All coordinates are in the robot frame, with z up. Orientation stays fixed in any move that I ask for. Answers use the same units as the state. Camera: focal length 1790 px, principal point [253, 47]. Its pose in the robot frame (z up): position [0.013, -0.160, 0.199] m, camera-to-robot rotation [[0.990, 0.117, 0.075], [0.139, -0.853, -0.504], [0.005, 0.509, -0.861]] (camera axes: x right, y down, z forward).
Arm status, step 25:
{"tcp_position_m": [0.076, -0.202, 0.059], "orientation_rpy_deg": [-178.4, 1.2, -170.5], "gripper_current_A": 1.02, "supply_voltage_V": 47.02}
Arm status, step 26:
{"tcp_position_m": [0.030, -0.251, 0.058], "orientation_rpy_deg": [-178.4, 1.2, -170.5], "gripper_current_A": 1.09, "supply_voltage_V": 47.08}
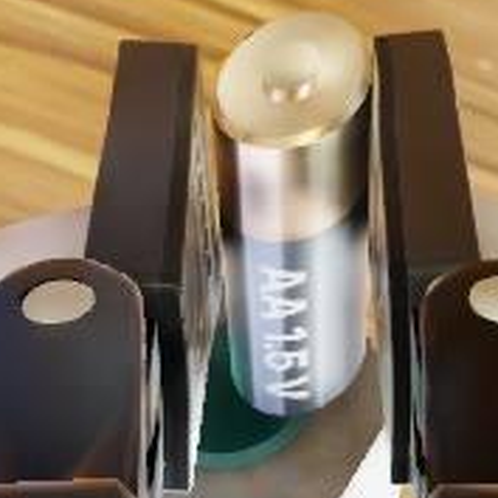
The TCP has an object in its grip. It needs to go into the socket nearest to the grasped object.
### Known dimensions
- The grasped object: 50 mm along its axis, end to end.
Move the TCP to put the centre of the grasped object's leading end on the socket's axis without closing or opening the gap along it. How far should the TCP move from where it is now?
[-0.007, -0.001, 0.002]

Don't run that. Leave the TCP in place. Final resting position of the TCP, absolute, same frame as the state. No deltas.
[0.030, -0.251, 0.058]
